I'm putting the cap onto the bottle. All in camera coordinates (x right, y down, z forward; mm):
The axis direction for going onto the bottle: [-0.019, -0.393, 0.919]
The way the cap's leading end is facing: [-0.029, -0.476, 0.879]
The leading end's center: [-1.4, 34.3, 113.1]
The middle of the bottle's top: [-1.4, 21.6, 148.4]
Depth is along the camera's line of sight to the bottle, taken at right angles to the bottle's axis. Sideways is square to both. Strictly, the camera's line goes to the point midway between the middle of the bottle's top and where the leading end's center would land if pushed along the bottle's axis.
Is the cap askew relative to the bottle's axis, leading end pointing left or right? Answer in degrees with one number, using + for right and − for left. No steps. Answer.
-0.5

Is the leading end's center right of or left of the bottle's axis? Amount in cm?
0.07 cm left

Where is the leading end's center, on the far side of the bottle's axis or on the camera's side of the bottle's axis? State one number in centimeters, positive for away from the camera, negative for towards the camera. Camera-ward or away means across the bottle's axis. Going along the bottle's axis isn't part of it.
-0.23

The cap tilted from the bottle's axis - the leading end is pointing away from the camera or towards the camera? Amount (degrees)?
5.3 degrees towards
